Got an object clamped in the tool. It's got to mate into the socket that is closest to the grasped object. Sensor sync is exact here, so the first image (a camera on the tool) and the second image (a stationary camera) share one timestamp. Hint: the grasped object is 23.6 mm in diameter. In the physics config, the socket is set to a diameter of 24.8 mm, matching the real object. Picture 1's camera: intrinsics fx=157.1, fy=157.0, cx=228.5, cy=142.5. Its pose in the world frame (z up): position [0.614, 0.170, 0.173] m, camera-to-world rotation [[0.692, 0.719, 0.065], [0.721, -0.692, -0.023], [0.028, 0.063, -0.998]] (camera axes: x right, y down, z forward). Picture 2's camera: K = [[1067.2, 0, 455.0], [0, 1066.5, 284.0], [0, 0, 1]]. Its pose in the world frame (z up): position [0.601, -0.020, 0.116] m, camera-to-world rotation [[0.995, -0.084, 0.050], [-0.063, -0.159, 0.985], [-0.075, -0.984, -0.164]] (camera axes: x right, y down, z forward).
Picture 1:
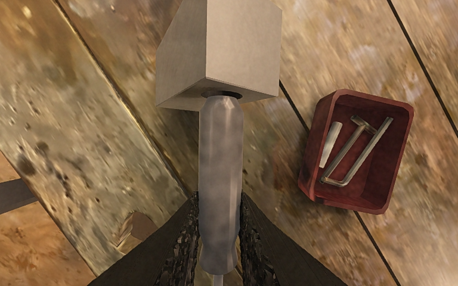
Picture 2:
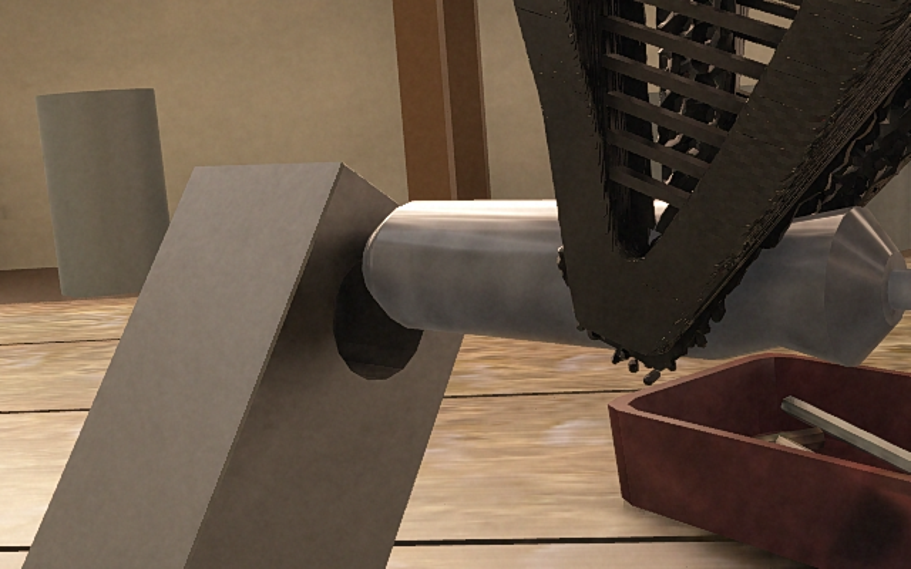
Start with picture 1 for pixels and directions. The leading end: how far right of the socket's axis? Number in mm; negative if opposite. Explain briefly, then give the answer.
Leading end at [222, 97], socket at [221, 96]
Gap along the axis ≈ 3.0 mm
Pushed straight in, it lands at [222, 91]
Its miss has a component of 0.3 px right
Scale that way ≈ 1.76 px/mm
Offset = 0.3 / 1.76 = 0.2 mm
So: 0.2

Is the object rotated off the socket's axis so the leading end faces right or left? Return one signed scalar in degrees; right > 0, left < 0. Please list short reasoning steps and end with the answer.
Leading end at [222, 97]
50 mm back along its center line: [220, 188]
If it were straight, that would be at [219, 188]
The difference has a component of 0.5 px right
At about 1.81 px/mm, that's 0.5 / 1.81 = 0.3 mm
Its back end leans asin(0.3 / 50) = 0° that way
So: 0

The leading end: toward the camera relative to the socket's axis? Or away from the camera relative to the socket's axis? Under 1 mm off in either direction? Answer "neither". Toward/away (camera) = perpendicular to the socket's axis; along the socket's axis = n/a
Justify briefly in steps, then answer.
Picture 1: leading end at [222, 97], socket at [221, 96]
Picture 2: leading end at [388, 263], socket at [381, 316]
Let g be the gap along the axis, d the offset away from picture 1's camera, and s the offset to the right in picture 1
s ≈ 0.1 mm
In picture 1 it looks 0.6 mm out along the axis: 0.97 g + 0.22 d = 0.6
In picture 2 it looks -10.2 mm across the axis (down is positive): 0.97 d - 0.25 s = -10.2
Solving: g = 3.0 mm, d = -10.5 mm
So: Toward

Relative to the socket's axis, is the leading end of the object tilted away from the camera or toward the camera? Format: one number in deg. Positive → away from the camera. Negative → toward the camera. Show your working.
If it were straight, the object would be seen about 77° from end-on
It's seen about 77° from end-on
Its back end leans 77 - 77 = 0°
So: 0
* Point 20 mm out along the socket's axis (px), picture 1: [221, 129]
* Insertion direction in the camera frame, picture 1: [0.03, -1.00, -0.06]
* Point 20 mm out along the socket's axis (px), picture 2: [457, 324]
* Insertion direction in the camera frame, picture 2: [-0.74, -0.05, 0.67]
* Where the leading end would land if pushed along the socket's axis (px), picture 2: [377, 262]

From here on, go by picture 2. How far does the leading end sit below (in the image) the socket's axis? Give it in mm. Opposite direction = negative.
-10.3

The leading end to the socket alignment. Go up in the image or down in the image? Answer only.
Down
